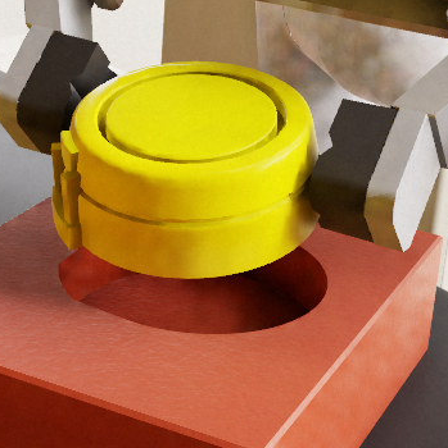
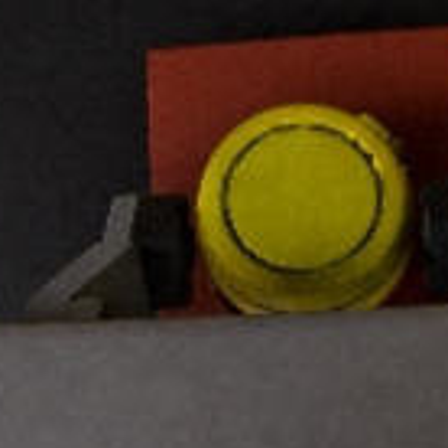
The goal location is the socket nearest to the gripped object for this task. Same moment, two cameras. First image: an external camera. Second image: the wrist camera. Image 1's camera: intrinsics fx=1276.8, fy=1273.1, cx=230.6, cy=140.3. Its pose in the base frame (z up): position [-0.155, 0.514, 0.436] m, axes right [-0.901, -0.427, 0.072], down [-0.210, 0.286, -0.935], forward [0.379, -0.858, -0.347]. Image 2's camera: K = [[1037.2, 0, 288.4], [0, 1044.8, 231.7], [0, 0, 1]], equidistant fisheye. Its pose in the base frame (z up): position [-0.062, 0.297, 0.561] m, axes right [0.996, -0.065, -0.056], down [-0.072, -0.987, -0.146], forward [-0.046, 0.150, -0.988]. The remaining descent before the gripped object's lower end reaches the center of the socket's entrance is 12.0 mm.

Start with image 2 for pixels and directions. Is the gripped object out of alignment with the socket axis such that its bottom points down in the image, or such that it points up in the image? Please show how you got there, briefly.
Bottom at (311, 224)
10 mm back along its center line: (308, 207)
If it were straight, that would be at (309, 216)
The difference has a component of 9.8 px up in the image
At about 5.0 px/mm, that's 9.8 / 5.0 = 2.0 mm
Its tail end leans asin(2.0 / 10) = 12° that way, so its bottom points down in the image
Answer: down
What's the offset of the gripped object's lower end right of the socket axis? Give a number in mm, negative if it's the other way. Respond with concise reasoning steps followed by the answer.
Bottom at (311, 224), socket at (303, 232)
Gap along the axis ≈ 12.0 mm
Pushed straight in, it lands at (312, 232)
Its miss has a component of 9.4 px right
Scale that way ≈ 4.56 px/mm
Offset = 9.4 / 4.56 = 2.1 mm
Answer: 2.1
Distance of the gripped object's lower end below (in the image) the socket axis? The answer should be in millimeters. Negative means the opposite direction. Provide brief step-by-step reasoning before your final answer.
Bottom at (311, 224), socket at (303, 232)
Gap along the axis ≈ 12.0 mm
Pushed straight in, it lands at (312, 232)
Its miss has a component of 0.3 px down in the image
Scale that way ≈ 4.54 px/mm
Offset = 0.3 / 4.54 = 0.1 mm
Answer: 0.1
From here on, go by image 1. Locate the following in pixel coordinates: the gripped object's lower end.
(187, 206)
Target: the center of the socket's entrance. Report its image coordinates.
(193, 271)
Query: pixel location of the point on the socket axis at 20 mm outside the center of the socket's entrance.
(201, 165)
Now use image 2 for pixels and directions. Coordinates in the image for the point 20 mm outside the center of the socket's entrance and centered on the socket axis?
(299, 218)
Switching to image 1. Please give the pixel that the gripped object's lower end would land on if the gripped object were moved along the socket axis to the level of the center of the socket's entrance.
(183, 268)
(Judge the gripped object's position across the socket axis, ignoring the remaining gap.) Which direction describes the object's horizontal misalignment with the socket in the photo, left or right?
Left
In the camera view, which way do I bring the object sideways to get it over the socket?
To the right
